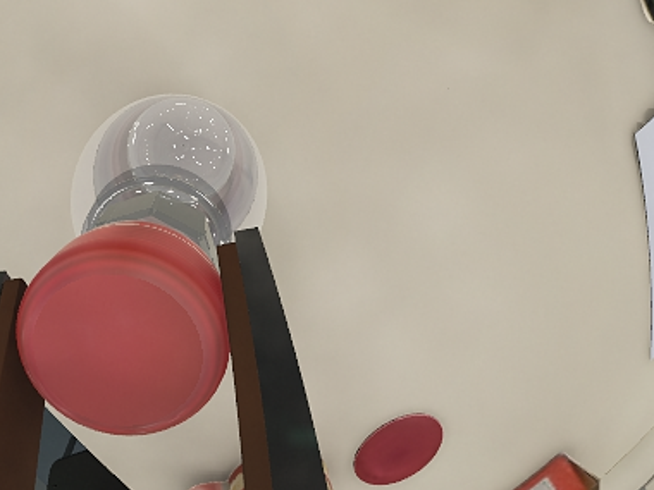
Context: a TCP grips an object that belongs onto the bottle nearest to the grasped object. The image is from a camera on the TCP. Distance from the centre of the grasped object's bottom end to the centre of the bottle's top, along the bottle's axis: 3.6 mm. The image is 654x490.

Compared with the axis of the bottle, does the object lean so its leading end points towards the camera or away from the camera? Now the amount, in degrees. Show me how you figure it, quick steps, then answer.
If it were straight, the object would be seen about 28° from end-on
It's seen about 23° from end-on
Its rear end leans 28 - 23 = 5° towards the camera, so its leading end points away from the camera
So: Away, 5°
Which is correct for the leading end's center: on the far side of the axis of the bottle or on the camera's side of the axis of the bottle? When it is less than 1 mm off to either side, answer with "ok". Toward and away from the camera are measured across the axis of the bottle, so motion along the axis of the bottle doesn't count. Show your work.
Leading end at (135, 309), bottle at (146, 281)
Gap along the axis ≈ 3.6 mm
Pushed straight on, it lands at (137, 300)
Its miss has a component of 20.7 px away from the camera
Scale that way ≈ 5.0 px/mm
Offset = 20.7 / 5.0 = 4.1 mm
So: Far side
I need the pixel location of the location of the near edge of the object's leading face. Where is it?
(160, 223)
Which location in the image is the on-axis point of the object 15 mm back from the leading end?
(119, 346)
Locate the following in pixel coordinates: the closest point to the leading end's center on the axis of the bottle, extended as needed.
(143, 289)
